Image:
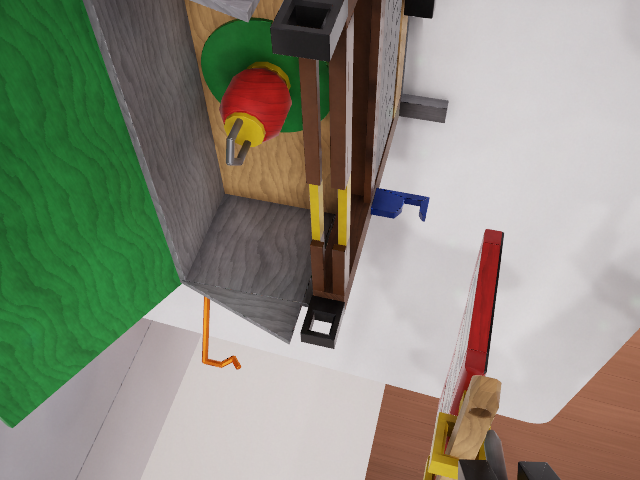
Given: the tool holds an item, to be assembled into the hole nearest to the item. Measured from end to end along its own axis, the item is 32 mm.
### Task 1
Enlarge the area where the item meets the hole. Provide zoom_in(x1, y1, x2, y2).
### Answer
zoom_in(430, 360, 550, 480)
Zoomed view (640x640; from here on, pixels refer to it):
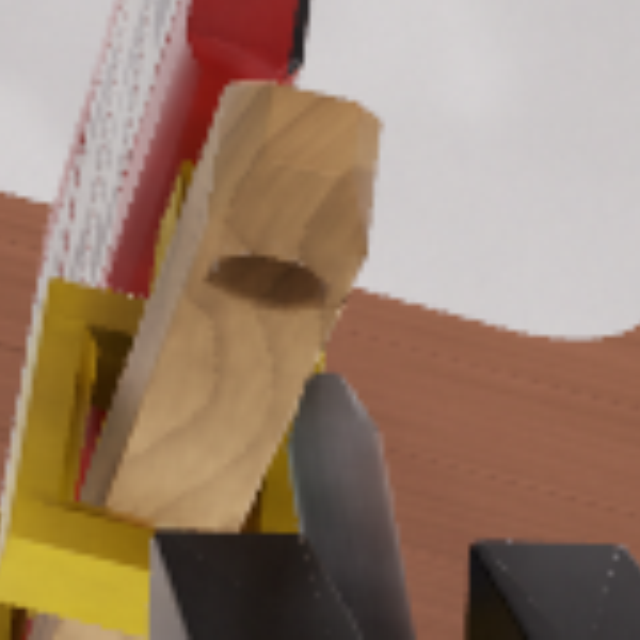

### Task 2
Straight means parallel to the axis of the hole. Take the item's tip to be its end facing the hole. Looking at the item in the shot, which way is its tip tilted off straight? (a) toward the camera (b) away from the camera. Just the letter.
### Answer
b

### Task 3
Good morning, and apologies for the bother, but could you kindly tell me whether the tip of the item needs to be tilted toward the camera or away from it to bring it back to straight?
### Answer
Toward

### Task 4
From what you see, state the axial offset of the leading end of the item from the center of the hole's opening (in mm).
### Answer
3.3

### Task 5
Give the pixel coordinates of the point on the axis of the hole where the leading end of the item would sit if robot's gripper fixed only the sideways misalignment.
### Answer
(262, 335)

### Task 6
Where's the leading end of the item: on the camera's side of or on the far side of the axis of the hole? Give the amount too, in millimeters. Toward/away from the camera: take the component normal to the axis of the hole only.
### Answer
4.3 mm to the far side

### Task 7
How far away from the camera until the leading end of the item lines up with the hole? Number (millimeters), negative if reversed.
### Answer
-4.3

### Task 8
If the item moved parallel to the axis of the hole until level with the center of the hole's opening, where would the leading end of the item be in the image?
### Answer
(329, 324)

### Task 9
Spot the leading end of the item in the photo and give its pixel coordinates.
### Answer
(323, 377)

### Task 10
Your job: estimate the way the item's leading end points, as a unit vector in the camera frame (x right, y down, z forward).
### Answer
[0.04, -0.70, 0.71]

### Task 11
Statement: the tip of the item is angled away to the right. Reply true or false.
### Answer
false

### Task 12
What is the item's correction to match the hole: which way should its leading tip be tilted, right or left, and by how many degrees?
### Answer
Right, 14 degrees

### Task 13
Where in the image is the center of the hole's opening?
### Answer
(269, 282)
